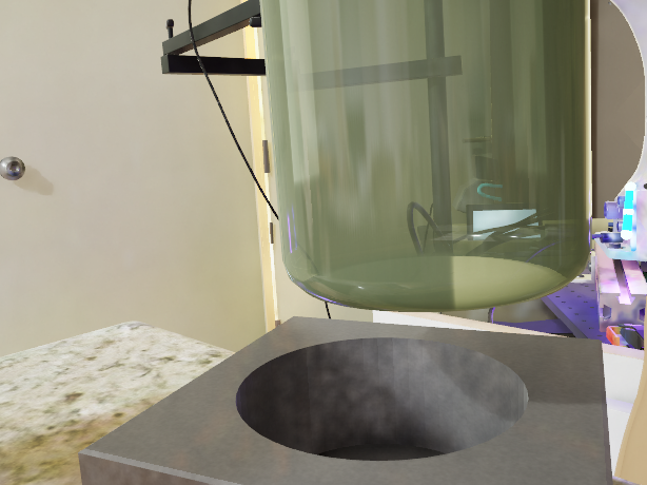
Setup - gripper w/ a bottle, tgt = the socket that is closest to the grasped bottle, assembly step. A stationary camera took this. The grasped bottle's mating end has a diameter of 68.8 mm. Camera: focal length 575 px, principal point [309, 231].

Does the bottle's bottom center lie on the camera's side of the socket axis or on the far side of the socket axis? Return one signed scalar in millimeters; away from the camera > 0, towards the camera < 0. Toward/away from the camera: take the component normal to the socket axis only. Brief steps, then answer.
Bottom at [430, 279], socket at [377, 384]
Gap along the axis ≈ 26.6 mm
Pushed straight in, it lands at [433, 386]
Its miss has a component of 1.9 px towards the camera
Scale that way ≈ 1.68 px/mm
Offset = 1.9 / 1.68 = 1.1 mm
So: -1.1
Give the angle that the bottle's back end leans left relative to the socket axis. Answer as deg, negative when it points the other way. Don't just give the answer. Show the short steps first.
Bottom at [430, 279]
50 mm back along its center line: [419, 61]
If it were straight, that would be at [423, 60]
The difference has a component of 3.6 px left
At about 4.57 px/mm, that's 3.6 / 4.57 = 0.8 mm
Its back end leans asin(0.8 / 50) = 1° that way, so its bottom points right
So: 1
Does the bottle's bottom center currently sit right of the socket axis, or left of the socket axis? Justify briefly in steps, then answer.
Bottom at [430, 279], socket at [377, 384]
Gap along the axis ≈ 26.6 mm
Pushed straight in, it lands at [433, 386]
Its miss has a component of 56.3 px right
Scale that way ≈ 4.13 px/mm
Offset = 56.3 / 4.13 = 13.6 mm
So: Right
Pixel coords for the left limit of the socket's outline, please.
[240, 384]
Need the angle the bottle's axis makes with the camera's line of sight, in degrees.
76
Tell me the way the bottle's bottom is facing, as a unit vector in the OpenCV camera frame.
[0.08, 0.99, 0.14]
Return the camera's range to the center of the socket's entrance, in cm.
14.9 cm
